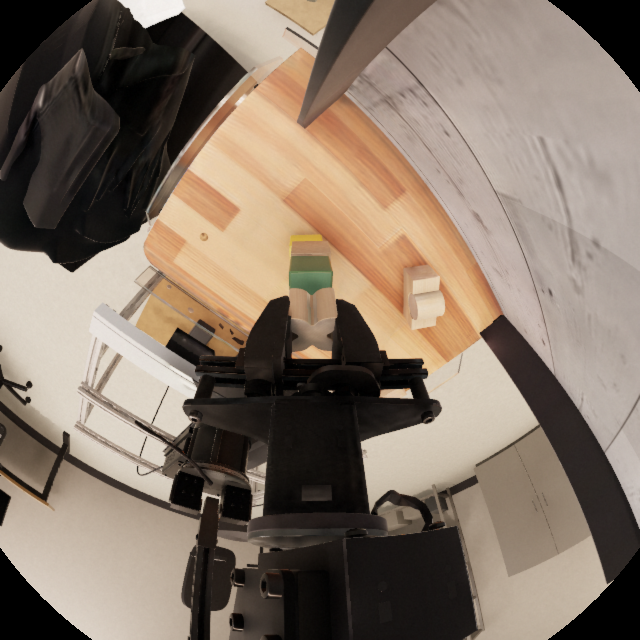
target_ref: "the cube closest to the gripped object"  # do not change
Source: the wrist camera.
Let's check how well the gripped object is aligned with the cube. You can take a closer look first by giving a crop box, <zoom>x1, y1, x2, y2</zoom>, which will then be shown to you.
<zoom>250, 200, 410, 360</zoom>
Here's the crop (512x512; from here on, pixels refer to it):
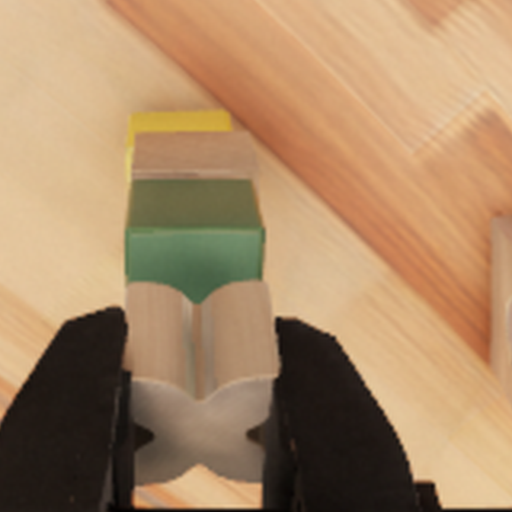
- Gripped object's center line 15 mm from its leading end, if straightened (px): [199, 384]
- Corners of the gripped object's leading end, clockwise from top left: [122, 280], [269, 278], [263, 383], [130, 386]
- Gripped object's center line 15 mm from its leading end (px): [198, 394]

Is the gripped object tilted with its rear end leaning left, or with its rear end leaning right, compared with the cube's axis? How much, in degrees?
1° left

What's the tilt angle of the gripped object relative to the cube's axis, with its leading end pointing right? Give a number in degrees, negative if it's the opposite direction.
1

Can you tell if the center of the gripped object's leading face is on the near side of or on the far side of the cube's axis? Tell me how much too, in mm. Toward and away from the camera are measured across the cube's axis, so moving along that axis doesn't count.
7.2 mm to the near side

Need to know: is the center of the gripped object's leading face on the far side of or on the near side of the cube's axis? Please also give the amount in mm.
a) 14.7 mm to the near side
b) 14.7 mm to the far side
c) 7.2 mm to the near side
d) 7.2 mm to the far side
c

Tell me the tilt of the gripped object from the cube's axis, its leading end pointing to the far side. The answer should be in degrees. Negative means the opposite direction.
-8

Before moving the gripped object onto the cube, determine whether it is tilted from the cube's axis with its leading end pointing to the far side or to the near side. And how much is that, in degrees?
8° to the near side
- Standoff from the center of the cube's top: 28.4 mm

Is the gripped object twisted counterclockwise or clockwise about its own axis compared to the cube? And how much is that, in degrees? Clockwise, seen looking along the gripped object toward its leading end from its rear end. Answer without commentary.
1° counterclockwise
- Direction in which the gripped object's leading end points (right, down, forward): [-0.04, -0.68, 0.73]
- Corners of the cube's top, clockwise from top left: [122, 229], [266, 228], [260, 350], [127, 351]

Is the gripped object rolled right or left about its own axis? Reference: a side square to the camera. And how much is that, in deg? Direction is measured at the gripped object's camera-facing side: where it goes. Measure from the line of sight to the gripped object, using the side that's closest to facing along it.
1° right
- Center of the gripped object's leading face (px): [196, 334]
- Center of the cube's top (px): [194, 292]
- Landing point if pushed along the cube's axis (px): [192, 261]
